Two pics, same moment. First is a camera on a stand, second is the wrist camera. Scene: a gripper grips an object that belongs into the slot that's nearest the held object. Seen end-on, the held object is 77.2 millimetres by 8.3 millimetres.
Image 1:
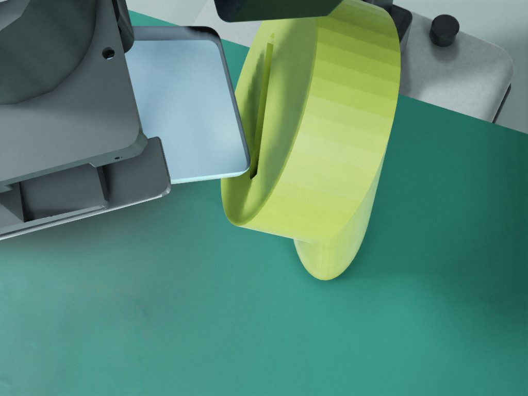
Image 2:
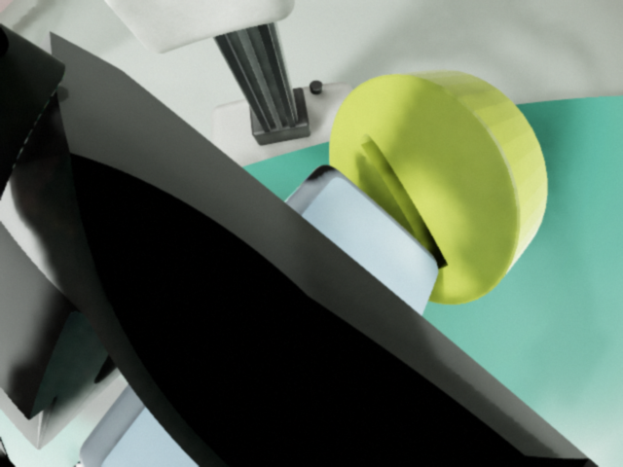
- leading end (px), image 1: x=233, y=99
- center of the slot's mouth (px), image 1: x=262, y=103
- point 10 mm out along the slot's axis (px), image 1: x=243, y=98
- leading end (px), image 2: x=383, y=214
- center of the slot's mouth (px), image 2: x=403, y=200
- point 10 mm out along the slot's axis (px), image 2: x=390, y=207
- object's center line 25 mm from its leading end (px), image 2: x=362, y=251
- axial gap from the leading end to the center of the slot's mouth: 15 mm
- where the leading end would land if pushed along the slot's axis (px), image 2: x=403, y=203
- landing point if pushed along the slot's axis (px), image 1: x=261, y=107

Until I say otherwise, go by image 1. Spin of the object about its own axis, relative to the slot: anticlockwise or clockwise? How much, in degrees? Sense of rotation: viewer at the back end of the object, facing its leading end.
anticlockwise, 1.0°

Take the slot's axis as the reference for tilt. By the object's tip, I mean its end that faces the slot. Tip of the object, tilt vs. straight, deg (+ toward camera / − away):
-17.7°

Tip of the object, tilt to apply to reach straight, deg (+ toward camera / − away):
17.7°

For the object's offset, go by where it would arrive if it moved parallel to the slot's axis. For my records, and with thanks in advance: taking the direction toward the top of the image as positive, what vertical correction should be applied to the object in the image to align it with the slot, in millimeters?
+2 mm

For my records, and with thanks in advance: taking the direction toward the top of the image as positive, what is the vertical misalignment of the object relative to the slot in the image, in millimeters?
-2 mm

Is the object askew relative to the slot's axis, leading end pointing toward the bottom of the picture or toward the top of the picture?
up

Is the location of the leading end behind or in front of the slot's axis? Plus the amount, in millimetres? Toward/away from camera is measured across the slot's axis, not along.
behind, 1 mm
